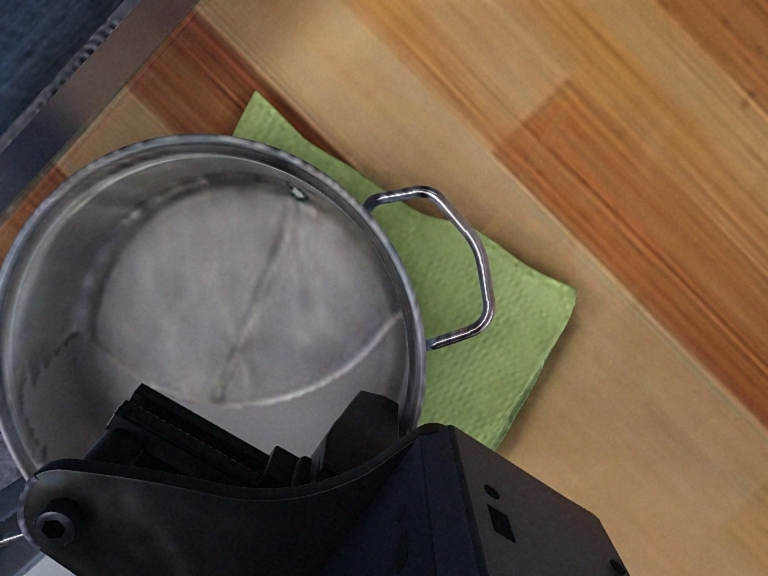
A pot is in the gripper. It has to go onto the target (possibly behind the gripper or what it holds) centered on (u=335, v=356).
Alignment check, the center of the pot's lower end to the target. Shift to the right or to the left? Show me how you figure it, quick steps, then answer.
Leading end at (241, 341), target at (335, 356)
Gap along the axis ≈ 13.2 mm
Pushed straight on, it lands at (253, 333)
Its miss has a component of 81.1 px to the left
Scale that way ≈ 3.51 px/mm
Offset = 81.1 / 3.51 = 23.1 mm
So: right
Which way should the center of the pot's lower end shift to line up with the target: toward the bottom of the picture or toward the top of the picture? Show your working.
Leading end at (241, 341), target at (335, 356)
Gap along the axis ≈ 13.2 mm
Pushed straight on, it lands at (253, 333)
Its miss has a component of 21.8 px toward the top of the picture
Scale that way ≈ 3.49 px/mm
Offset = 21.8 / 3.49 = 6.2 mm
So: down
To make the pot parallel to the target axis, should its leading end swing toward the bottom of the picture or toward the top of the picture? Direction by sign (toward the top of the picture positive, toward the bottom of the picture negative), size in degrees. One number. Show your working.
Leading end at (241, 341)
20 mm back along its center line: (214, 355)
If it were straight, that would be at (217, 356)
The difference has a component of 1.3 px toward the top of the picture
At about 4.29 px/mm, that's 1.3 / 4.29 = 0.3 mm
Its back end leans asin(0.3 / 20) = 1° that way, so its leading end points toward the bottom of the picture
So: 1
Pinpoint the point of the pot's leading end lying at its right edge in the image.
(402, 343)
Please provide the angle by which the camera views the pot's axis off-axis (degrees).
19
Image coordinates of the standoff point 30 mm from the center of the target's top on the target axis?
(319, 380)
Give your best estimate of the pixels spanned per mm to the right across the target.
3.5
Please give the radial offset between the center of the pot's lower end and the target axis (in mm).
23.9
